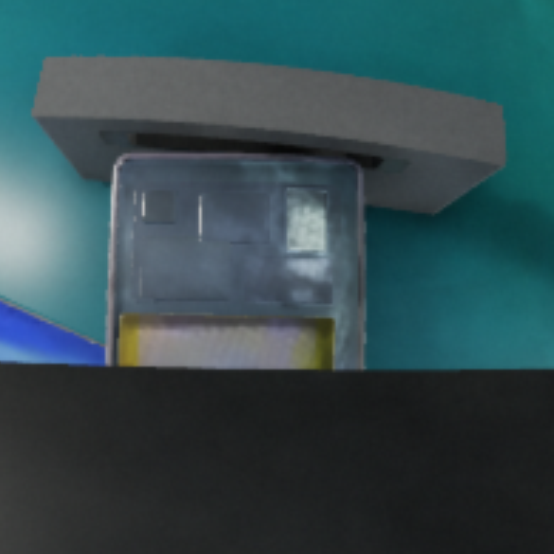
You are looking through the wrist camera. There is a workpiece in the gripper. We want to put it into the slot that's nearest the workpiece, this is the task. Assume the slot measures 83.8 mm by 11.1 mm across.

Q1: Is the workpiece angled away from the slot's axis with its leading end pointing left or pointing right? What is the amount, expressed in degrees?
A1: 4° left
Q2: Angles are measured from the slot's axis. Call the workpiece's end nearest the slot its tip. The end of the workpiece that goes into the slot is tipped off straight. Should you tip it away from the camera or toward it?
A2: away
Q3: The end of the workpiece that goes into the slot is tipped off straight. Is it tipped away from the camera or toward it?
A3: toward
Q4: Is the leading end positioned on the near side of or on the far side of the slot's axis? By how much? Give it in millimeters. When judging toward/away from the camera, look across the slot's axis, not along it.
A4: Unclear from this view: probably between 2 mm to the near side and 9 mm to the far side. I'd look again from closer, or from another side.
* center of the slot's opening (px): x=255, y=148
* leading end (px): x=239, y=155
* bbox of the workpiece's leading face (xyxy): [120, 151, 358, 164]
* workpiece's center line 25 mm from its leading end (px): x=238, y=230
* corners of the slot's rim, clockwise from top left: x=125, y=132, x=385, y=158, x=376, y=169, x=130, y=145
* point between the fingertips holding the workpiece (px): x=234, y=407
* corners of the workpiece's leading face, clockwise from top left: x=120, y=151, x=358, y=157, x=352, y=164, x=124, y=159
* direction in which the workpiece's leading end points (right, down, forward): [0.02, -1.00, 0.03]
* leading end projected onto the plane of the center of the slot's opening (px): x=240, y=147
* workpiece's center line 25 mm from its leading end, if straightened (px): x=232, y=229
